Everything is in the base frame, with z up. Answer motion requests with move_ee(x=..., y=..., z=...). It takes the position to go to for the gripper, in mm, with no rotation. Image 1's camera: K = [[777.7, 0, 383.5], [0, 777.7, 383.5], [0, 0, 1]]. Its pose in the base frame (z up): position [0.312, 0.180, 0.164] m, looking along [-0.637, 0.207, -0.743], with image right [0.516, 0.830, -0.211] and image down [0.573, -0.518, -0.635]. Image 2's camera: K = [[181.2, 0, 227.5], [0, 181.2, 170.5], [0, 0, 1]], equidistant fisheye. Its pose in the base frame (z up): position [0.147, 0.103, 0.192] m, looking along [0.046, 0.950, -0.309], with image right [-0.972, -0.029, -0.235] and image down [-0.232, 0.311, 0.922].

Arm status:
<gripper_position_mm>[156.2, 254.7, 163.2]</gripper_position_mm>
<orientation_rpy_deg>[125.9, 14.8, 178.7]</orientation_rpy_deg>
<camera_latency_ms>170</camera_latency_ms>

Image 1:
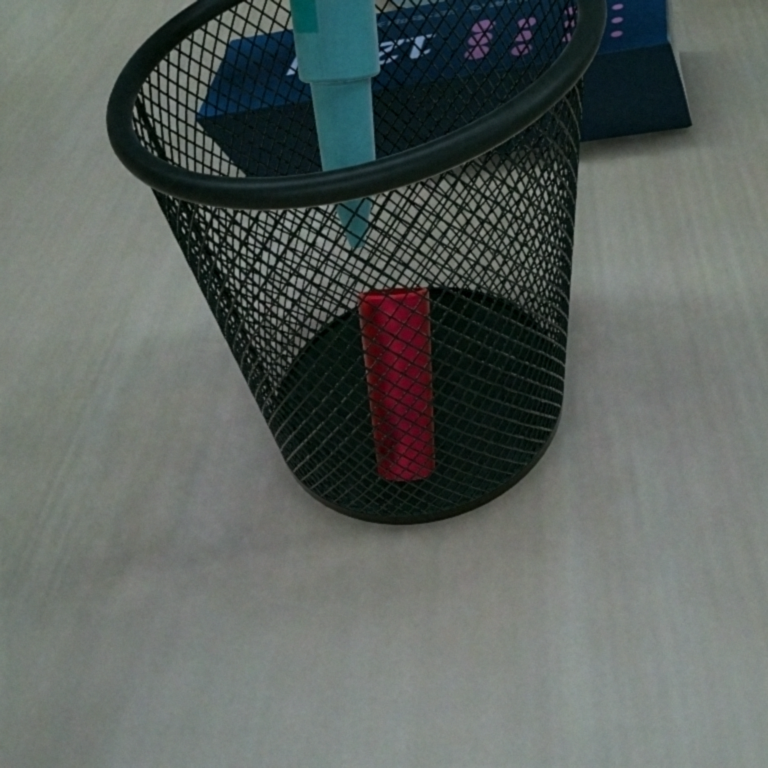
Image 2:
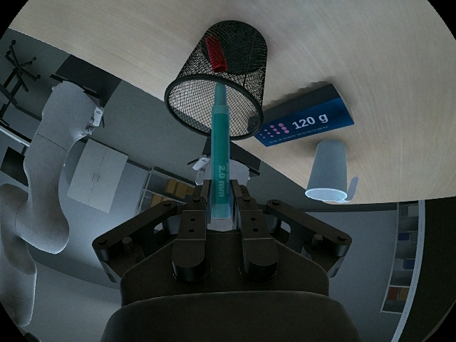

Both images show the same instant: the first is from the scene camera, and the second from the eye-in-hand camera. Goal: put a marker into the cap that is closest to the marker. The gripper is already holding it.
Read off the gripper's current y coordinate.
254.7

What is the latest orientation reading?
[125.9, 14.8, 178.7]

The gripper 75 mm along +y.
move_ee(x=156.2, y=329.7, z=163.2)
